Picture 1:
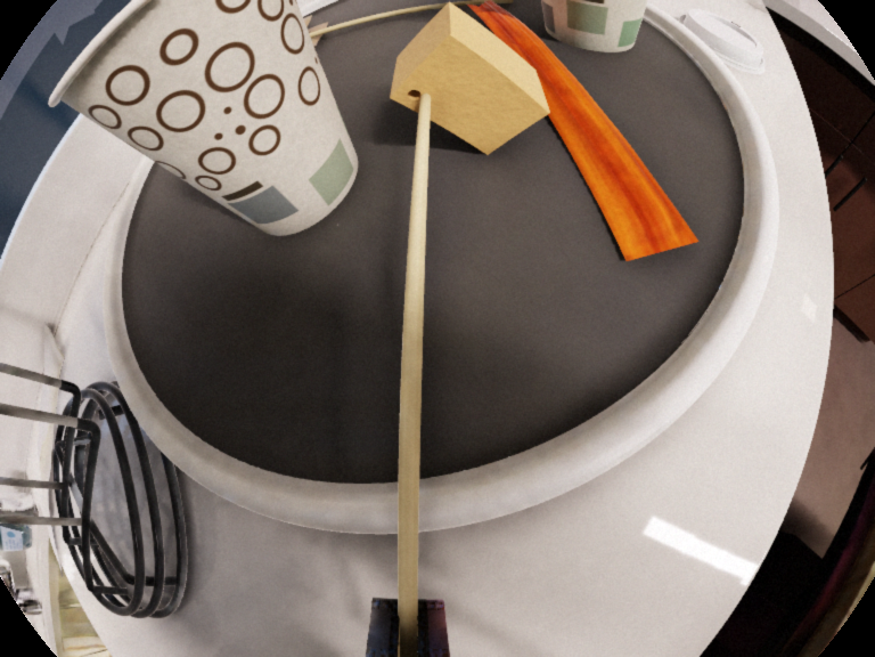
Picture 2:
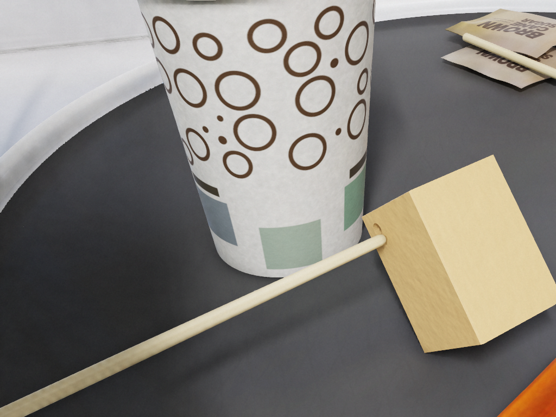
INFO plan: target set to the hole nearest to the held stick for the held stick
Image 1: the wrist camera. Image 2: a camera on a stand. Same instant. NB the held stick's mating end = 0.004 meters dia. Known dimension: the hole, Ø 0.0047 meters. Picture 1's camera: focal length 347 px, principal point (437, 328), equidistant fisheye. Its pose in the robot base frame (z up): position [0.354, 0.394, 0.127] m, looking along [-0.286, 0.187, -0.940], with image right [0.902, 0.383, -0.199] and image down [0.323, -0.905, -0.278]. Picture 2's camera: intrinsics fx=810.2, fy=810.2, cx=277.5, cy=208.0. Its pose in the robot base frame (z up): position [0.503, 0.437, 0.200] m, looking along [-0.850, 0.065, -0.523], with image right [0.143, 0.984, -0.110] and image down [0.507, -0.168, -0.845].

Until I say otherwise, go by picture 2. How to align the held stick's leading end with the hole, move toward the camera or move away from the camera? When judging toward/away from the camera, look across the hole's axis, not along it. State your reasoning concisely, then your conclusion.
Picture 2: leading end at (384, 238), hole at (377, 230)
Picture 1: leading end at (425, 95), hole at (414, 95)
Let g be the gap along the axis, d the offset away from picture 2's camera, and s the offset downward in picture 2
s ≈ 3.2 mm
In picture 2 it looks -0.9 mm out along the axis: 0.88 g + 0.48 d = -0.9
In picture 1 it looks 4.0 mm across the axis (right is positive): -0.53 d + 0.85 s = 4.0
Solving: g = 0.3 mm, d = -2.4 mm
So: away
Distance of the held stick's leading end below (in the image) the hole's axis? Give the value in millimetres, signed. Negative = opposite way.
3.2
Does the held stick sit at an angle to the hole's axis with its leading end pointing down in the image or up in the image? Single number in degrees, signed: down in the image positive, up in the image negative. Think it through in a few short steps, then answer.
Leading end at (384, 238)
50 mm back along its center line: (246, 302)
If it were straight, that would be at (247, 300)
The difference has a component of 1.9 px down in the image
At about 3.42 px/mm, that's 1.9 / 3.42 = 0.6 mm
Its tail end leans asin(0.6 / 50) = 1° that way, so its leading end points up in the image
So: -1
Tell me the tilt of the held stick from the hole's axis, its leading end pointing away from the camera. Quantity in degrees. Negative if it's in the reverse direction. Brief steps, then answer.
Leading end at (384, 238)
50 mm back along its center line: (246, 302)
If it were straight, that would be at (247, 300)
The difference has a component of 1.8 px away from the camera
At about 1.07 px/mm, that's 1.8 / 1.07 = 1.7 mm
Its tail end leans asin(1.7 / 50) = 2° that way, so its leading end points toward the camera
So: -2
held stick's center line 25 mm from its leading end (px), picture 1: (422, 142)
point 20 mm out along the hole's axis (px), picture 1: (411, 129)
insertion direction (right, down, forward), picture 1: [0.01, -0.96, 0.28]
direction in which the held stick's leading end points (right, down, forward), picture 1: [0.02, -0.97, 0.25]
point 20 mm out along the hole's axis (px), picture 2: (325, 253)
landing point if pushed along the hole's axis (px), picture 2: (385, 237)
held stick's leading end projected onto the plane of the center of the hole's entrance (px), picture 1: (425, 95)
